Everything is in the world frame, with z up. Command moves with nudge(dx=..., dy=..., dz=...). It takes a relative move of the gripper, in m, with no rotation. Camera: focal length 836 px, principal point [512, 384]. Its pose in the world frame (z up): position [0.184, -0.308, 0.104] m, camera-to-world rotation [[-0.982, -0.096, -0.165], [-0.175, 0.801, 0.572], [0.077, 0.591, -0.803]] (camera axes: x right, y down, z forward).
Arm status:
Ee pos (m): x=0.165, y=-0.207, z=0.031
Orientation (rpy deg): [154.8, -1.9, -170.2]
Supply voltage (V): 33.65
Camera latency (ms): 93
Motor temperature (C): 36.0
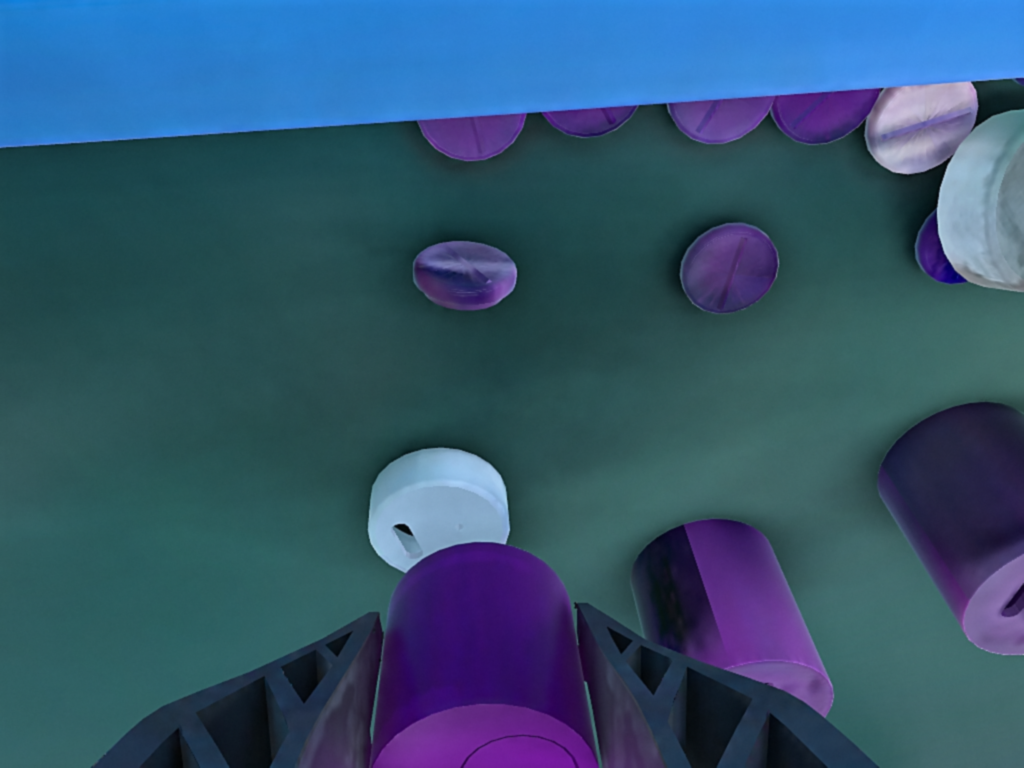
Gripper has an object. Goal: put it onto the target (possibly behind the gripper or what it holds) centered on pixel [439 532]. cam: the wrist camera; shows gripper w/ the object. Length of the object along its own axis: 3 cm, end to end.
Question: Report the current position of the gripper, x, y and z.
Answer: x=0.165, y=-0.207, z=0.031
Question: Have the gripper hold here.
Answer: nudge(dx=0.000, dy=0.000, dz=0.000)
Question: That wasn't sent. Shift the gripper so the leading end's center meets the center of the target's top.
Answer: nudge(dx=0.006, dy=-0.001, dz=-0.015)
